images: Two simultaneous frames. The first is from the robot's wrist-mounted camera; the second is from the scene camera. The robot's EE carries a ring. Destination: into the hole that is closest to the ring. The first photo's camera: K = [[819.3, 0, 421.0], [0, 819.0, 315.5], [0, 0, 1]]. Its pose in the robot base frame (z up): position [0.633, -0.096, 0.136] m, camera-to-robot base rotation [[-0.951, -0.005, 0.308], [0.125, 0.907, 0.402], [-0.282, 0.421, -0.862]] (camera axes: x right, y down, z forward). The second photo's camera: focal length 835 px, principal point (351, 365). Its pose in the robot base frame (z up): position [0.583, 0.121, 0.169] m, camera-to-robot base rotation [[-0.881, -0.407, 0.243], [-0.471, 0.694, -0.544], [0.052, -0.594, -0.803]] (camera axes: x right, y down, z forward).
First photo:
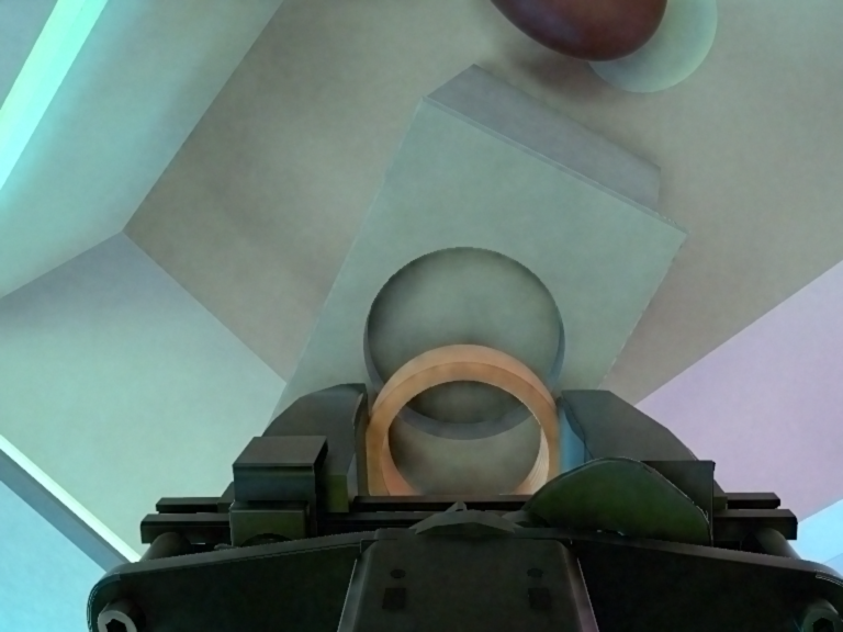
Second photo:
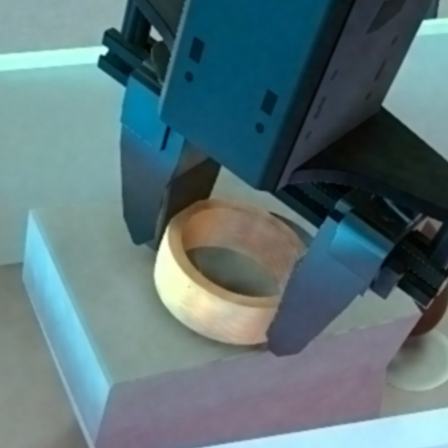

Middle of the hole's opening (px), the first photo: (463, 346)
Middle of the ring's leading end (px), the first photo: (464, 435)
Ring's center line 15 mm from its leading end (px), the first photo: (464, 461)
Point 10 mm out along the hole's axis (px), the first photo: (464, 361)
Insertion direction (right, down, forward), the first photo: [0.03, -0.26, 0.97]
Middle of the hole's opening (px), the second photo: (264, 260)
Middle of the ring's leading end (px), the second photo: (226, 288)
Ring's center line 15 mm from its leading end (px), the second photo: (242, 250)
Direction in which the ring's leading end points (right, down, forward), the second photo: [-0.39, 0.61, 0.69]
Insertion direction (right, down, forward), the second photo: [-0.36, 0.57, 0.74]
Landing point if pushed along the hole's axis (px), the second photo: (225, 292)
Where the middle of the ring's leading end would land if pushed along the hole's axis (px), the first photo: (464, 432)

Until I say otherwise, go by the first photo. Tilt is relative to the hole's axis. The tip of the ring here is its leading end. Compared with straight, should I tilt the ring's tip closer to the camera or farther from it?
Closer to the camera.

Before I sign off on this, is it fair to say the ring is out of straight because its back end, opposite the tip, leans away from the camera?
No

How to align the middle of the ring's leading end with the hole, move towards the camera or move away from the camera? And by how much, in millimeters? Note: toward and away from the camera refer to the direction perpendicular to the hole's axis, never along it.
Towards, 19.2 mm

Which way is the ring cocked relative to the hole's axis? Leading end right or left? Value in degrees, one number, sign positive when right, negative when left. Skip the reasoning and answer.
0

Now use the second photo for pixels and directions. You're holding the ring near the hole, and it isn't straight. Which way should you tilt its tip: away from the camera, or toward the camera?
away

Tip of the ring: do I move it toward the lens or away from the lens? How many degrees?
Away from the lens, 4°

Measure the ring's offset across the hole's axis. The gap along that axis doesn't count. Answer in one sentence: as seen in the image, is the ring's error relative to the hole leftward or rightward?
Its error is leftward.
